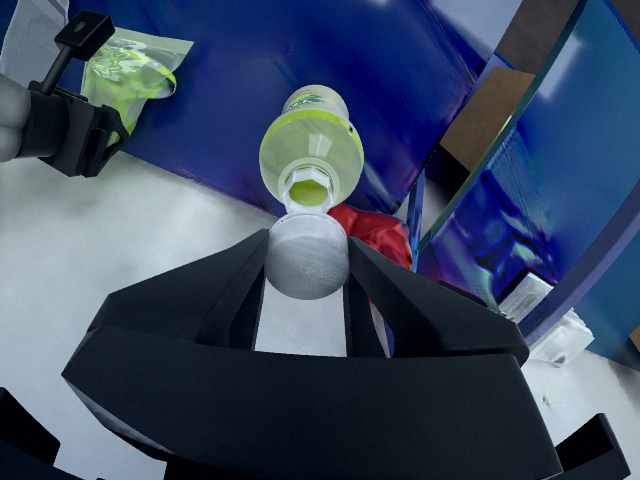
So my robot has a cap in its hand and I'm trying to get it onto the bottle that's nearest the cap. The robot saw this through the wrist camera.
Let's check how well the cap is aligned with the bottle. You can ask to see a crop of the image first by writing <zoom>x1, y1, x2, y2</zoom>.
<zoom>250, 140, 400, 290</zoom>
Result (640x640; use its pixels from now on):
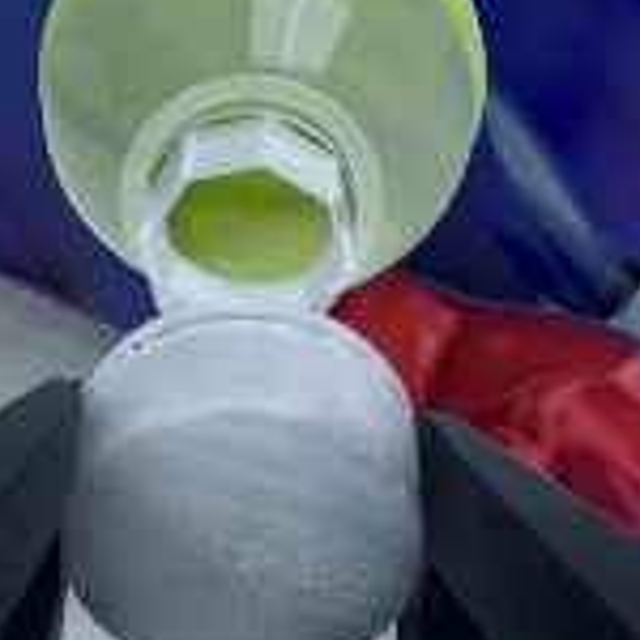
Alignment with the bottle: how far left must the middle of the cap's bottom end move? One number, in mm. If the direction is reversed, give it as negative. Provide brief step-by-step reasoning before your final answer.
Leading end at [245, 446], bottle at [247, 255]
Gap along the axis ≈ 34.3 mm
Pushed straight on, it lands at [252, 272]
Its miss has a component of 5.7 px right
Scale that way ≈ 8.96 px/mm
Offset = 5.7 / 8.96 = 0.6 mm
=> +0.6
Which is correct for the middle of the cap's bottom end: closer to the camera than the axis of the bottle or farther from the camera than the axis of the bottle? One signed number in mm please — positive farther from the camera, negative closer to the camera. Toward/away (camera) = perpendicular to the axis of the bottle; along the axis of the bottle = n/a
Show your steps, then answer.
Leading end at [245, 446], bottle at [247, 255]
Gap along the axis ≈ 34.3 mm
Pushed straight on, it lands at [252, 272]
Its miss has a component of 16.9 px farther from the camera
Scale that way ≈ 7.97 px/mm
Offset = 16.9 / 7.97 = 2.1 mm
=> +2.1
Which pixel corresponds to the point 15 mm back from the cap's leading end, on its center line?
[241, 551]
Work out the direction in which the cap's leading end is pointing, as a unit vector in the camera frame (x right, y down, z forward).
[0.00, -0.56, 0.83]
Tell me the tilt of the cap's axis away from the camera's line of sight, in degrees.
35 deg
